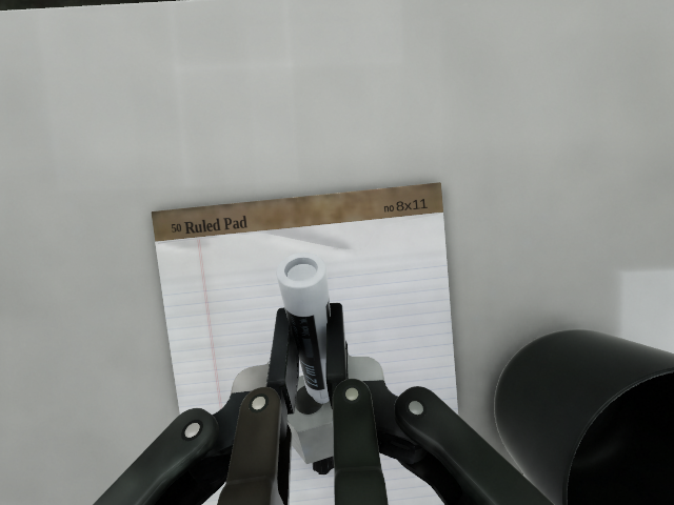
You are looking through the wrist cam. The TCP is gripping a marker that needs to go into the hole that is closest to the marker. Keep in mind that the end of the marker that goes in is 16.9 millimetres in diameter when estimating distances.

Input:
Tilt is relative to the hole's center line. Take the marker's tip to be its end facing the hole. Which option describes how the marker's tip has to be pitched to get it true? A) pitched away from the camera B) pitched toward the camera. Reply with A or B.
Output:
B
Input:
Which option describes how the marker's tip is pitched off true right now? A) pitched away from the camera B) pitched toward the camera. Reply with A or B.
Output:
A
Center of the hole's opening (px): (309, 398)
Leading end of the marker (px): (322, 392)
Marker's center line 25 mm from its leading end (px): (319, 373)
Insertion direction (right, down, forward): [0.06, 0.82, 0.57]
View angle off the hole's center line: 30°
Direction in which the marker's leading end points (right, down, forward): [0.04, 0.74, 0.67]
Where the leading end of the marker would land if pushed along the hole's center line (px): (323, 396)
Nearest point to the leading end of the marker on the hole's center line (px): (308, 395)
